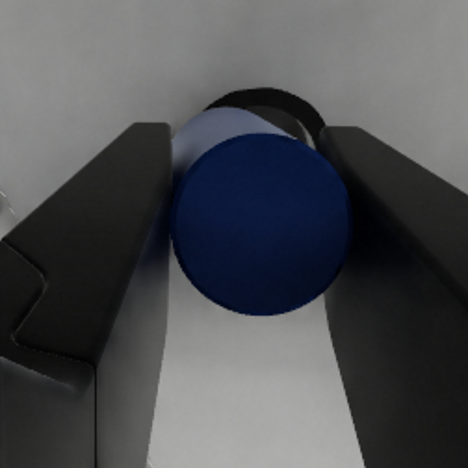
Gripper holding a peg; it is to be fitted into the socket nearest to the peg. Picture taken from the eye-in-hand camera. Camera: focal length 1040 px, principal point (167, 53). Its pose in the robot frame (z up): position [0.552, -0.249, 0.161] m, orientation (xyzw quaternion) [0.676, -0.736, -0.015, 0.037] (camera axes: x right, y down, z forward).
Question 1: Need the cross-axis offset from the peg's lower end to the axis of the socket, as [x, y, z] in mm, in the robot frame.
[-1.2, -4.8, 0.0]
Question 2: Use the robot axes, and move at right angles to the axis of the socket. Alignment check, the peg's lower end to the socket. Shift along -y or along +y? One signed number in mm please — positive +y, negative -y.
-4.8
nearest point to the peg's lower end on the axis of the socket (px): (261, 172)
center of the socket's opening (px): (257, 166)
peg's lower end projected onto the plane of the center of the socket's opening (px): (223, 161)
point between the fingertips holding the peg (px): (229, 170)
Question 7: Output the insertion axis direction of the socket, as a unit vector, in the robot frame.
[0.00, 0.00, -1.00]
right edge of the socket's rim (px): (319, 166)
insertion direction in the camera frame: [-0.03, -0.07, 1.00]
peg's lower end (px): (225, 166)
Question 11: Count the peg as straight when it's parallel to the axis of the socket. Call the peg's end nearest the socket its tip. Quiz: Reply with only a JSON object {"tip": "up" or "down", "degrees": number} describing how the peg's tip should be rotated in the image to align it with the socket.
{"tip": "up", "degrees": 5}
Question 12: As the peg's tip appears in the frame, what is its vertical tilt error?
Tip tilted down
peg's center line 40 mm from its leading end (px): (252, 206)
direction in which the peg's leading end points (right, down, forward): [-0.01, 0.01, 1.00]
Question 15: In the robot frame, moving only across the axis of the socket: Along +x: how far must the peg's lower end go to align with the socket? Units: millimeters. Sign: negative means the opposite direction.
-1.2
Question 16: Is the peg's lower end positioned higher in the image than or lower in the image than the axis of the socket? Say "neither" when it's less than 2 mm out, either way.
neither
